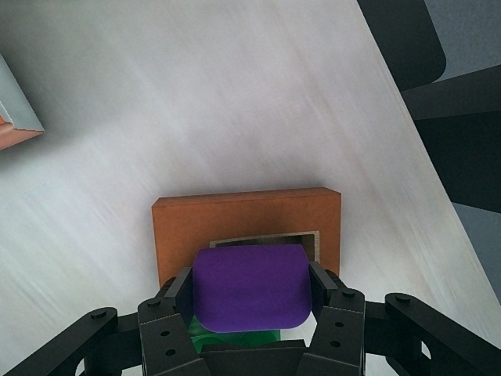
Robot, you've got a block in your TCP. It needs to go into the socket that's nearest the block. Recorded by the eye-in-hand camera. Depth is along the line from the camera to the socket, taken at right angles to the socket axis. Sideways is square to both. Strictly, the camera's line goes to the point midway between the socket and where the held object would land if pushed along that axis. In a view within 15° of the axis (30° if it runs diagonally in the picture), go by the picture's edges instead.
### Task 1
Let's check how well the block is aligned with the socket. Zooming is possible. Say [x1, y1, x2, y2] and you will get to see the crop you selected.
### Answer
[80, 96, 360, 376]
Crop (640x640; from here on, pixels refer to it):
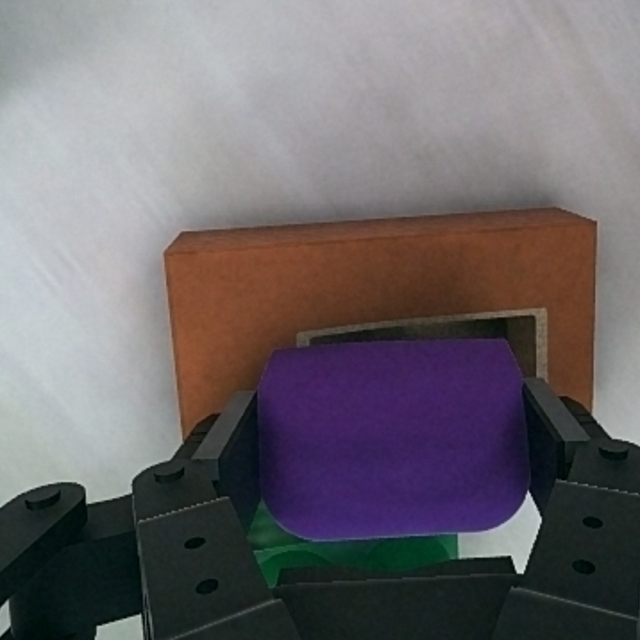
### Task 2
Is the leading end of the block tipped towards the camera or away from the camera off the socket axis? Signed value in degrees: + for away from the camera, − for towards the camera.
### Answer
-1
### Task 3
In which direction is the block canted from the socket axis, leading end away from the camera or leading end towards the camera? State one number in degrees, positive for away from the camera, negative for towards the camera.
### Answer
-1
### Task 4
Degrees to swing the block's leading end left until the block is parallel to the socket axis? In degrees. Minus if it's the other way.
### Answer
9
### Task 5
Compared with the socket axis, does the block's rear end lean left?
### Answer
Yes
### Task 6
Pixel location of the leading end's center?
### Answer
(391, 392)
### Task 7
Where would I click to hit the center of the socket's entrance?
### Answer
(428, 379)
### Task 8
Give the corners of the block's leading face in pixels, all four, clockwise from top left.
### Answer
(271, 344), (507, 334), (505, 438), (281, 447)
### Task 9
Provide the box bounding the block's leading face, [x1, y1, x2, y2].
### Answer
[271, 334, 507, 447]
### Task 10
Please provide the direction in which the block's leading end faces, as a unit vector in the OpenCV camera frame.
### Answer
[-0.02, -0.24, 0.97]
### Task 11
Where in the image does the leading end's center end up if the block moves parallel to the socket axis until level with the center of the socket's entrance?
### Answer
(388, 384)
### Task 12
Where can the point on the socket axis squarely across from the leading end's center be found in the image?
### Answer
(432, 387)
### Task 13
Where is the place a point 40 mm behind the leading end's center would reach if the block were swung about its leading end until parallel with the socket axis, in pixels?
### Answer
(424, 481)
